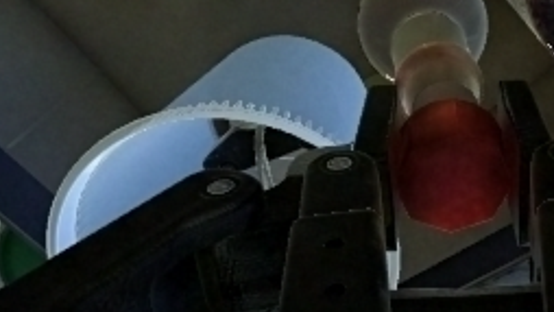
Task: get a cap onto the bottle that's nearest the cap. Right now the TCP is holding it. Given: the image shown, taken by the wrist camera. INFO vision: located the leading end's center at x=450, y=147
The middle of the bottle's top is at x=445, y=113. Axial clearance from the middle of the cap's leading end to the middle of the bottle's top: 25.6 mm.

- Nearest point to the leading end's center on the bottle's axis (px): x=456, y=156
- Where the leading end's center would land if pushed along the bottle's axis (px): x=440, y=105

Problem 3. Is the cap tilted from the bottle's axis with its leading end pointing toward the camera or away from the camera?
Toward

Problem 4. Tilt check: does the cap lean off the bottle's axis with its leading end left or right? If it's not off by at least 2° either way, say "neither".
Right

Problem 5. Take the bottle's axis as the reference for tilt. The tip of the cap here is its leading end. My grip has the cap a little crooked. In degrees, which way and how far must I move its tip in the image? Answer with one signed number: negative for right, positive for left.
5°

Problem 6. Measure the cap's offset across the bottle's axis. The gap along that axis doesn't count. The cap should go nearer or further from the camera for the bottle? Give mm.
Further, 3 mm.
